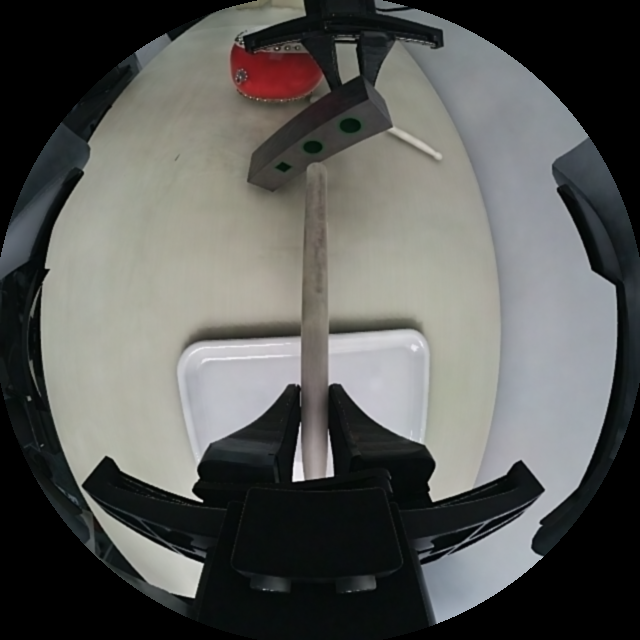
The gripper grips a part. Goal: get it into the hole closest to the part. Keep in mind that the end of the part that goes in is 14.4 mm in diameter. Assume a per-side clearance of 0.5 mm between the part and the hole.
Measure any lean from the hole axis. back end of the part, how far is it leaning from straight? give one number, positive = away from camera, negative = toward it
-9°
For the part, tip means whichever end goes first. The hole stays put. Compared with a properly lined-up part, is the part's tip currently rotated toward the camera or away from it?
The tip is rotated 9° away from the camera.
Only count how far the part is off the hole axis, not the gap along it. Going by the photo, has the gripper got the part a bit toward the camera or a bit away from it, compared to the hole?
A bit toward the camera, 2.6 mm.
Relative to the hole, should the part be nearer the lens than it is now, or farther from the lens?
Farther
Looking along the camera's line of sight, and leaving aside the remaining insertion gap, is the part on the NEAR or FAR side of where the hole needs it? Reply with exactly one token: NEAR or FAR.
NEAR
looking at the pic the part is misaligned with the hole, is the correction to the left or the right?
to the left
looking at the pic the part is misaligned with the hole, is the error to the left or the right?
to the right
